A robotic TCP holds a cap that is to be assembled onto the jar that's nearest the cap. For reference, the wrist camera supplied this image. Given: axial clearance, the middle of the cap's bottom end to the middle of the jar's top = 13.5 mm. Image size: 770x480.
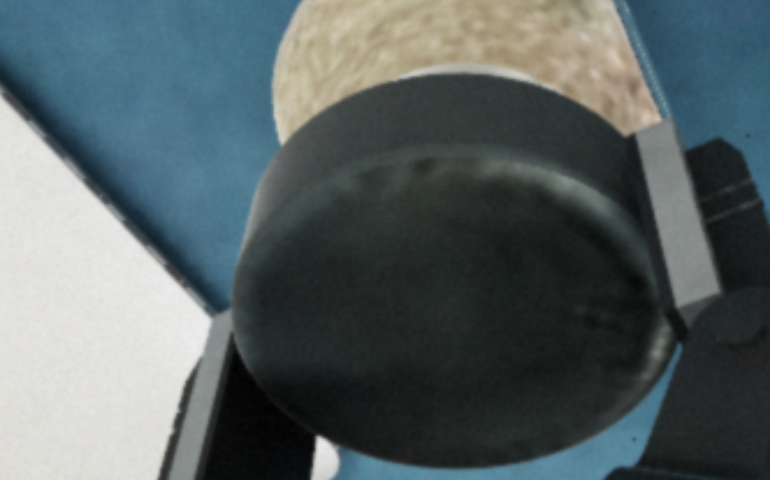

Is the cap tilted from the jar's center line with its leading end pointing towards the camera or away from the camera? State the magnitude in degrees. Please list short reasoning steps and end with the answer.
If it were straight, the cap would be seen about 25° from end-on
It's seen about 41° from end-on
Its rear end leans 41 - 25 = 16° away from the camera, so its leading end points towards the camera
Final answer: Towards, 16°

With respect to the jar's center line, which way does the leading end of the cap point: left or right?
Left

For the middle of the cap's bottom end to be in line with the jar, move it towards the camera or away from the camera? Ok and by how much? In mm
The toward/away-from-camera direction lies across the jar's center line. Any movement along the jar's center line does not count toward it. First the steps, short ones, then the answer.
Leading end at x=458, y=253, jar at x=469, y=221
Gap along the axis ≈ 13.5 mm
Pushed straight on, it lands at x=468, y=222
Its miss has a component of 1.8 px away from the camera
Scale that way ≈ 5.38 px/mm
Offset = 1.8 / 5.38 = 0.3 mm
Final answer: Towards, 0.3 mm

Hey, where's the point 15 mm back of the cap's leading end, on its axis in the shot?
x=458, y=320

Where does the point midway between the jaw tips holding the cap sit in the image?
x=457, y=264

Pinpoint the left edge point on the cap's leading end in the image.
x=250, y=213

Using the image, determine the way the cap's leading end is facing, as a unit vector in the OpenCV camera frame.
[-0.01, -0.69, 0.72]

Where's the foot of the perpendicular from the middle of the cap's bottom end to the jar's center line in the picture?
x=459, y=251
